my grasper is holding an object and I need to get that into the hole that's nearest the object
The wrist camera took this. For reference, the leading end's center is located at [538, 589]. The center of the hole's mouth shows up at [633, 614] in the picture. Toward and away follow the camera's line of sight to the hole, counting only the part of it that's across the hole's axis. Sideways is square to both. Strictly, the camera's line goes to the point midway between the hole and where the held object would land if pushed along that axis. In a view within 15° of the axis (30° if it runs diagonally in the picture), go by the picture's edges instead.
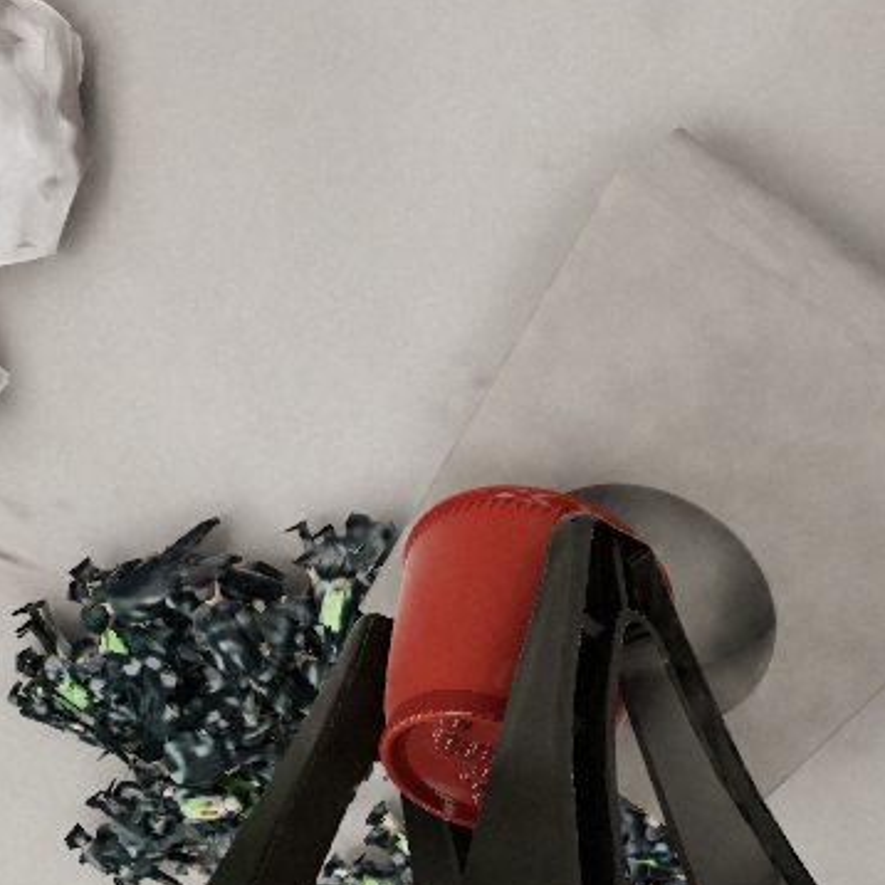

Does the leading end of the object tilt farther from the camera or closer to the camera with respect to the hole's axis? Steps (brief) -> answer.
If it were straight, the object would be seen about 37° from end-on
It's seen about 48° from end-on
Its rear end leans 48 - 37 = 11° farther from the camera, so its leading end points closer to the camera
So: Closer

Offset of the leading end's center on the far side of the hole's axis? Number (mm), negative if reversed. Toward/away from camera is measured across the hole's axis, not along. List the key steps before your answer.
Leading end at [538, 589], hole at [633, 614]
Gap along the axis ≈ 11.0 mm
Pushed straight in, it lands at [564, 553]
Its miss has a component of 15.2 px closer to the camera
Scale that way ≈ 5.52 px/mm
Offset = 15.2 / 5.52 = 2.8 mm
So: -2.8

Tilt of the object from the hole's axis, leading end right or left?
Left

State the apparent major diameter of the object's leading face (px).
278

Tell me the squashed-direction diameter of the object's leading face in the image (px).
184

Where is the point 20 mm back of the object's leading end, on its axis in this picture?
[502, 700]

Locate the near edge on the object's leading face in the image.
[594, 502]

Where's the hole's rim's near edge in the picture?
[703, 508]
